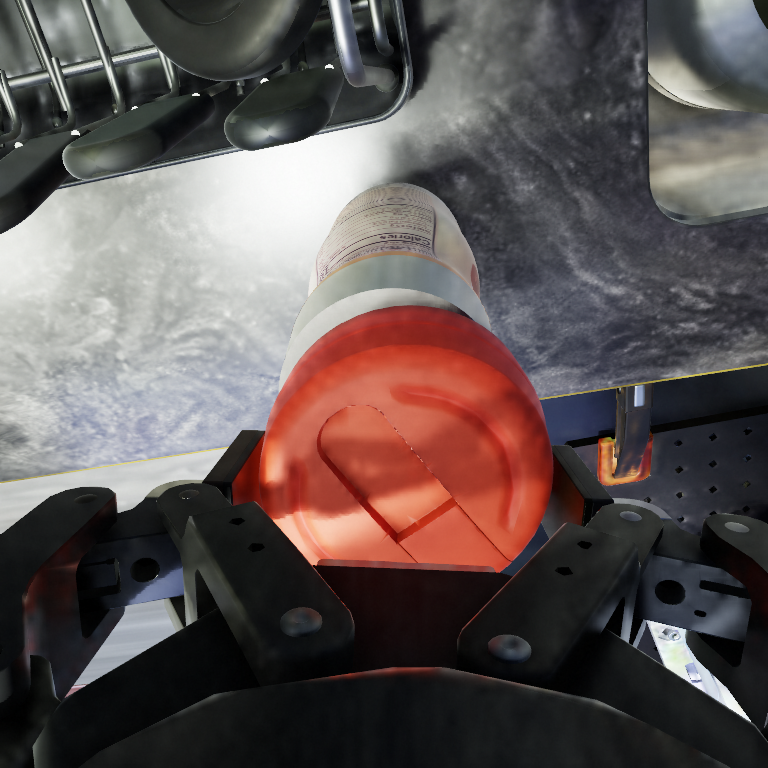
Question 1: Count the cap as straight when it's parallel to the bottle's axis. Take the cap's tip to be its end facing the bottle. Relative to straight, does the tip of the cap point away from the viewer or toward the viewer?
away
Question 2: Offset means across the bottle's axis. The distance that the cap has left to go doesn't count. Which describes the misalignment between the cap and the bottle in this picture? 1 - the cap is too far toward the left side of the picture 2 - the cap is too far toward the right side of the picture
2
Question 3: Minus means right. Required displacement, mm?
4.1 mm
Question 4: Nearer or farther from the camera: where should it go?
nearer
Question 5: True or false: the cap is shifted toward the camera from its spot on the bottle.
False
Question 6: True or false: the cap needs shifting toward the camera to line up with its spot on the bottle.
True
